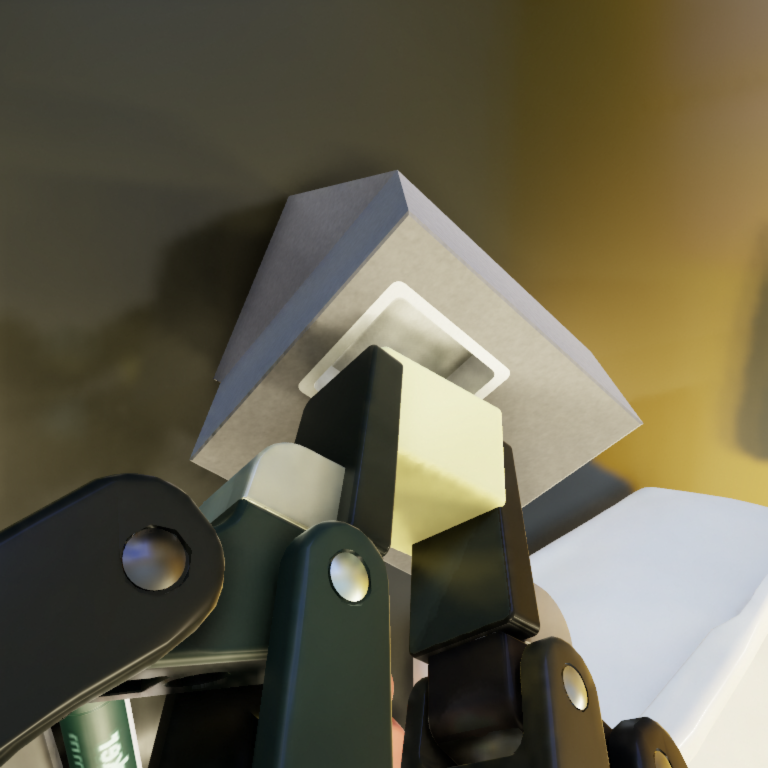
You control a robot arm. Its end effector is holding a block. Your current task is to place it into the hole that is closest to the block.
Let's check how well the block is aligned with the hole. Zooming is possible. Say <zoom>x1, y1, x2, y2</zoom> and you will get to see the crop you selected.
<zoom>260, 220, 620, 580</zoom>
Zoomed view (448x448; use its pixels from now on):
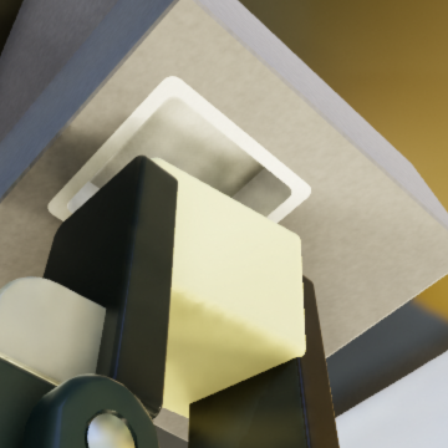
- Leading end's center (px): x=182, y=241
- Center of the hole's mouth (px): x=179, y=199
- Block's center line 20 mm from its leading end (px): x=168, y=345
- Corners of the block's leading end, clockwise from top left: x=153, y=150, x=304, y=234, x=205, y=312, x=71, y=247
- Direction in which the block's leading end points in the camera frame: [0.13, -0.70, 0.70]
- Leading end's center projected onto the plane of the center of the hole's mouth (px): x=179, y=213
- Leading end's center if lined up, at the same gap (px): x=183, y=227
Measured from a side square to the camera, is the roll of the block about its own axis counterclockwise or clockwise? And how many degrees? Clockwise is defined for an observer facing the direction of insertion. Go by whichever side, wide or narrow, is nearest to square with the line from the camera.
Clockwise, 28°
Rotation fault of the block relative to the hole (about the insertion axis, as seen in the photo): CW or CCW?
CCW
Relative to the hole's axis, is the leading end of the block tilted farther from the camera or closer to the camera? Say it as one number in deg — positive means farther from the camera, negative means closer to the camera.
-9
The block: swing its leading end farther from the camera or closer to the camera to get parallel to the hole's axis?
Farther
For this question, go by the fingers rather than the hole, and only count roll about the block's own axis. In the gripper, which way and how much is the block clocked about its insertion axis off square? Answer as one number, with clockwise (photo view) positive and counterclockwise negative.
-9°
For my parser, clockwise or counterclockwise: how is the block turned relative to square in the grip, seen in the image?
counterclockwise
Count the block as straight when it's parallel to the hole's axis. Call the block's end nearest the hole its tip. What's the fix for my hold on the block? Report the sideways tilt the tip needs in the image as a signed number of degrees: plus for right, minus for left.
-11°
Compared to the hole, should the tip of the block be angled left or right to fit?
Left.
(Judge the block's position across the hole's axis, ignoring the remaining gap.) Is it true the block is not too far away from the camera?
No
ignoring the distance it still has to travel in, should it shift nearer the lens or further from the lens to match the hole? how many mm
nearer the lens, 2.9 mm
